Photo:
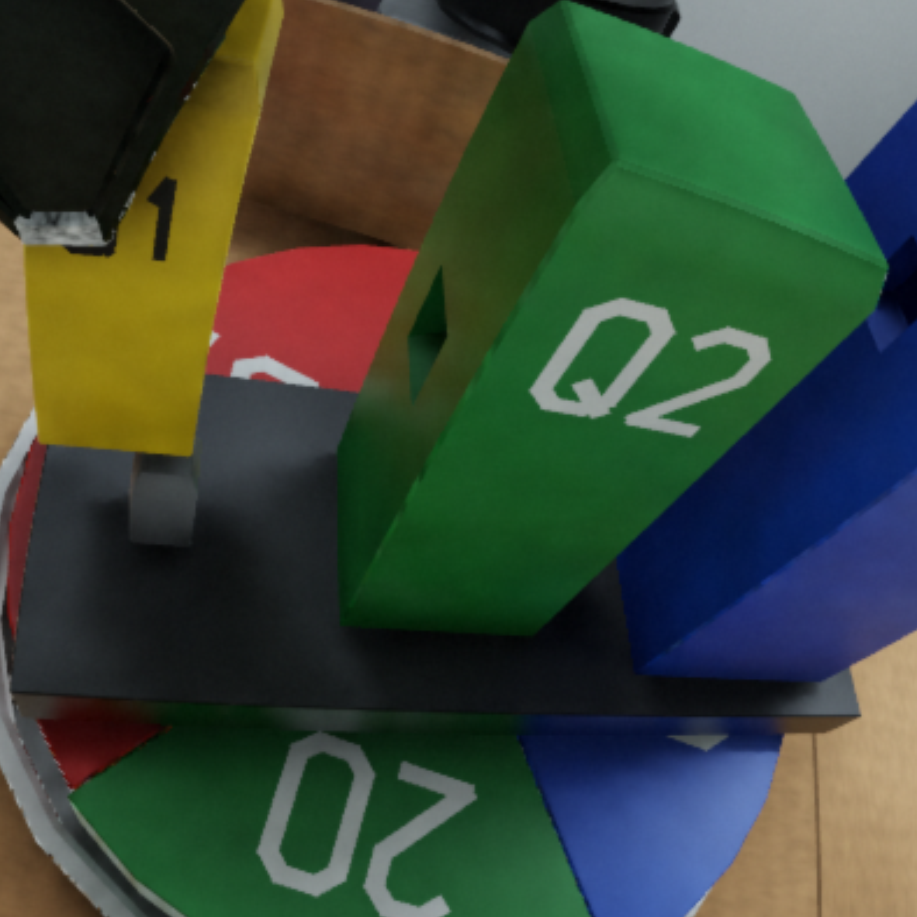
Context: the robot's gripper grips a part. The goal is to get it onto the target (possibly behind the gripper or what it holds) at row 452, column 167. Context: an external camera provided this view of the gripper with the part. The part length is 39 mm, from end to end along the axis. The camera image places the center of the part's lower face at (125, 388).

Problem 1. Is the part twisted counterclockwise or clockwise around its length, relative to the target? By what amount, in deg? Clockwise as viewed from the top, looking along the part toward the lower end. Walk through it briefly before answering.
Across its lower end, its midline runs from (52, 382) to (199, 396)
Matched to the target, that would run from (52, 382) to (199, 396)
So it's rolled about 0°
=> 0°

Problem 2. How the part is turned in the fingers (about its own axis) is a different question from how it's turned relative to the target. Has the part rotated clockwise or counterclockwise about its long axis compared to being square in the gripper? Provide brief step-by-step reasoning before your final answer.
Across its lower end, its midline runs from (52, 382) to (199, 396)
Square in the fingers, that would run from (53, 379) to (198, 398)
So it's rolled about 2° counterclockwise
=> Counterclockwise

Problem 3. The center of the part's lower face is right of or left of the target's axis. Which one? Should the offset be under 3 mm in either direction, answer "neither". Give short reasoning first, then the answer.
Lower end at (125, 388), target at (167, 452)
Gap along the axis ≈ 3.4 mm
Pushed straight on, it lands at (124, 411)
Its miss has a component of 44.7 px left
Scale that way ≈ 10.39 px/mm
Offset = 44.7 / 10.39 = 4.3 mm
=> Left

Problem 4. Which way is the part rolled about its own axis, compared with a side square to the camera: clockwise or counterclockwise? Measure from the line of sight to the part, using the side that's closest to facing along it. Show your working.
Across its lower end, its midline runs from (52, 382) to (199, 396)
Square to the camera, that would run from (51, 389) to (199, 389)
So it's rolled about 7° clockwise
=> Clockwise

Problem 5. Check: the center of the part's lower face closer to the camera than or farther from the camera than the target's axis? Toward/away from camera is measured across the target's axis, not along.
Farther

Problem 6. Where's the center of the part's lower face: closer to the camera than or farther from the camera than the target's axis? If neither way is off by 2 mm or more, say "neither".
Farther

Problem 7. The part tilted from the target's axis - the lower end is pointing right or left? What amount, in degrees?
0°

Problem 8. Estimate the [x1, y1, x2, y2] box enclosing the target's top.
[133, 424, 200, 481]

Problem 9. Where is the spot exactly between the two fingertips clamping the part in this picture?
(107, 156)

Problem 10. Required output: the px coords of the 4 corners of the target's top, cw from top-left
(141, 424), (200, 429), (195, 481), (133, 475)

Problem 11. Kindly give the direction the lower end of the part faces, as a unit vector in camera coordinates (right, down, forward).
[-0.41, 0.38, 0.83]

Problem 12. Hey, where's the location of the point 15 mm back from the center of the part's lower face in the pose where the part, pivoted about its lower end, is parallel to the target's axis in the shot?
(131, 270)
